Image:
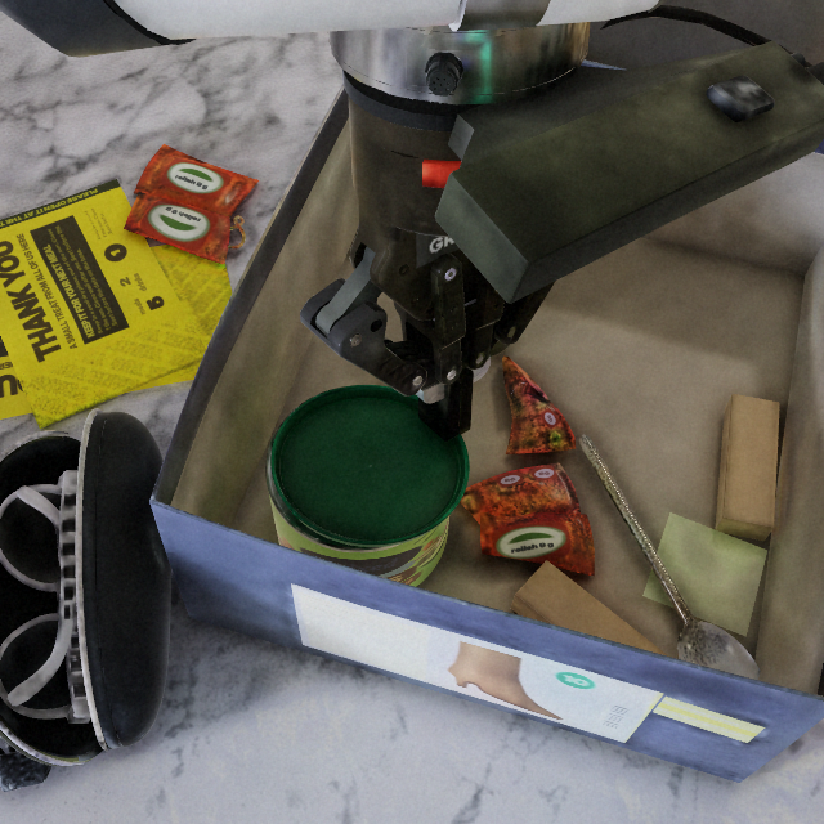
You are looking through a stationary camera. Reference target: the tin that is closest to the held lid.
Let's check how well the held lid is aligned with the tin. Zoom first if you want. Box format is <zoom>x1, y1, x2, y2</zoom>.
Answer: <zoom>150, 280, 550, 680</zoom>
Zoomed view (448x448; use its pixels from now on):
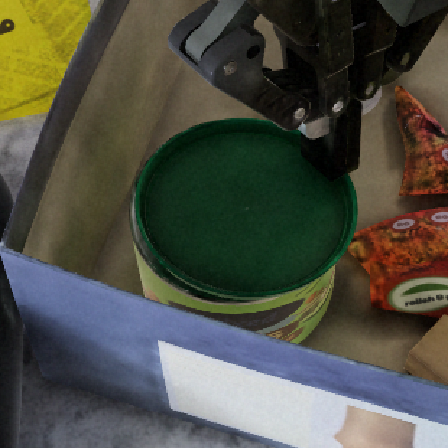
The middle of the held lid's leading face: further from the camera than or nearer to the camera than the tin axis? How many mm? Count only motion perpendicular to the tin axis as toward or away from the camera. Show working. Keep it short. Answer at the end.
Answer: Lower end at (246, 210), tin at (234, 206)
Gap along the axis ≈ 10.0 mm
Pushed straight on, it lands at (246, 222)
Its miss has a component of 16.6 px nearer to the camera
Scale that way ≈ 2.16 px/mm
Offset = 16.6 / 2.16 = 7.7 mm
Answer: Nearer, 7.7 mm
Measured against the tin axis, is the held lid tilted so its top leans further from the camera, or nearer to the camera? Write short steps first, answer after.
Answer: If it were straight, the held lid would be seen about 29° from end-on
It's seen about 36° from end-on
Its top leans 36 - 29 = 7° further from the camera, so its lower end points nearer to the camera
Answer: Further
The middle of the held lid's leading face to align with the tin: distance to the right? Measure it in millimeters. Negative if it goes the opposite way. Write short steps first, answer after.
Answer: Lower end at (246, 210), tin at (234, 206)
Gap along the axis ≈ 10.0 mm
Pushed straight on, it lands at (246, 222)
Its miss has a component of 11.2 px to the right
Scale that way ≈ 2.47 px/mm
Offset = 11.2 / 2.47 = 4.5 mm
Answer: -4.5
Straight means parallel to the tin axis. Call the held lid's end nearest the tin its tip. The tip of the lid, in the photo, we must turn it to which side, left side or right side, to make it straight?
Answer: right
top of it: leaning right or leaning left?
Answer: right
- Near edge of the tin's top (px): (238, 303)
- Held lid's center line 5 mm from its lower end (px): (247, 202)
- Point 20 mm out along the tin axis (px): (233, 181)
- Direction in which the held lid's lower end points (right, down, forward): [-0.09, 0.63, 0.77]
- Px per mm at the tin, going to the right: 2.5
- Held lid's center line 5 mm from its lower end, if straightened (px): (246, 204)
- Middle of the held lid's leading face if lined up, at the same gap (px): (234, 194)
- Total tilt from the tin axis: 8 deg
